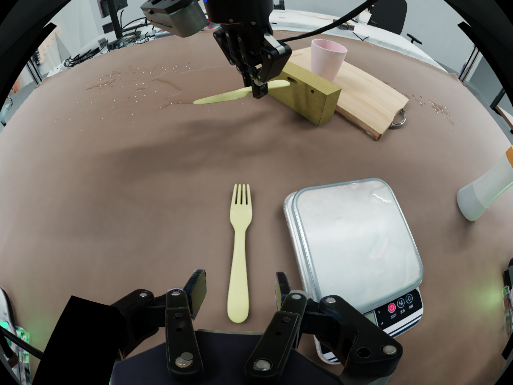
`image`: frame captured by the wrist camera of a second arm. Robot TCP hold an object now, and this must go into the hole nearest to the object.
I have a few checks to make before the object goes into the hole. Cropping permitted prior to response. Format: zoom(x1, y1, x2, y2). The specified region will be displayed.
zoom(230, 20, 330, 120)
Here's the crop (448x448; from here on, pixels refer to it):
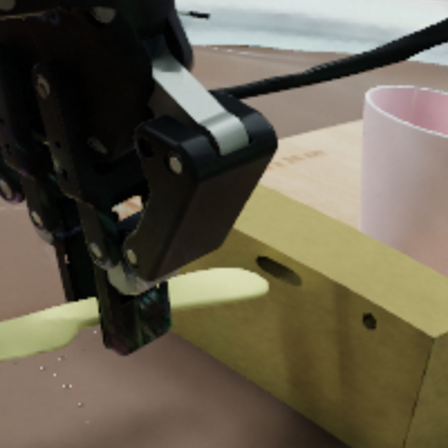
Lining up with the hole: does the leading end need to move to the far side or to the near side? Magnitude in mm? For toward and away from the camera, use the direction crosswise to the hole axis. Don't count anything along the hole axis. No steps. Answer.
near side, 2.7 mm
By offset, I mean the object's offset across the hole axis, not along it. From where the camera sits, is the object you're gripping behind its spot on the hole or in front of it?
Behind
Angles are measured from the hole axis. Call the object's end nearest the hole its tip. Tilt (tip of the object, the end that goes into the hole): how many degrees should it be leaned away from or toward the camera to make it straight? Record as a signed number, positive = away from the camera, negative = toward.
-5.7°
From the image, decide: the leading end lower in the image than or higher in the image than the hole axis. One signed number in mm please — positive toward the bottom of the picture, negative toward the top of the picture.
0.6
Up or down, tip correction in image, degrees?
Up 7.5°
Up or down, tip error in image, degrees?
Down 7.5°
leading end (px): [259, 279]
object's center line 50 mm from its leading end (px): [163, 296]
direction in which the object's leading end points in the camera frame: [0.75, -0.45, 0.48]
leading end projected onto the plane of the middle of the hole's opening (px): [274, 273]
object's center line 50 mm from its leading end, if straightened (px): [161, 317]
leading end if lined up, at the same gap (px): [263, 276]
